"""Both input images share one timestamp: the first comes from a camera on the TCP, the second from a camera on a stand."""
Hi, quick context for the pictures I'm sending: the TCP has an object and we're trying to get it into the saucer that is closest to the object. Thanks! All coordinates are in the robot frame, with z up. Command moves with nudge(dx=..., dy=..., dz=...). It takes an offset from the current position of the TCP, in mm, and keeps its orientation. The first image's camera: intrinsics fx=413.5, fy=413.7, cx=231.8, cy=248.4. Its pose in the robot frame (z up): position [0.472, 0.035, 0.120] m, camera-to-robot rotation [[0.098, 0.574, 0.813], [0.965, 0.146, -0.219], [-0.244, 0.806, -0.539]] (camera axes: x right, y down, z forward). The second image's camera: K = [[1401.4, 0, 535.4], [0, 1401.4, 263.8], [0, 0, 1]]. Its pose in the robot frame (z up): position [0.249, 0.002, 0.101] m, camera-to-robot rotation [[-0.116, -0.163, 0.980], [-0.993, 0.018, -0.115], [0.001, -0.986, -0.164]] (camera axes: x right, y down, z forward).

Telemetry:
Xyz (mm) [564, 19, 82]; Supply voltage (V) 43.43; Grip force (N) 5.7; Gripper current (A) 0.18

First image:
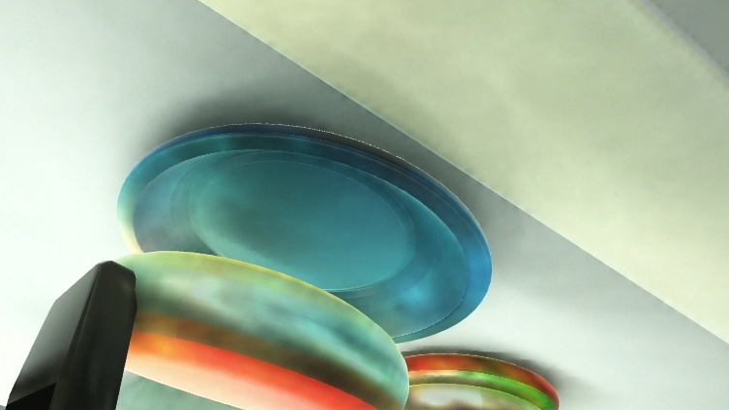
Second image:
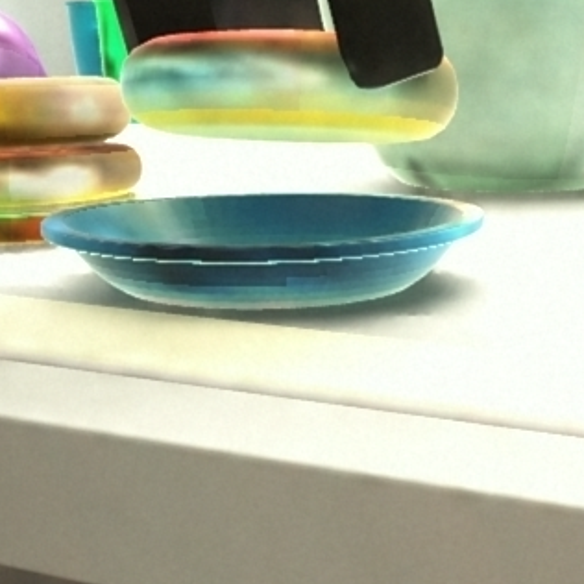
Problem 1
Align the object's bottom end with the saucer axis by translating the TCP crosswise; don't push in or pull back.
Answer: nudge(dx=9, dy=6, dz=0)
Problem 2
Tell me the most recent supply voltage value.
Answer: 43.43 V
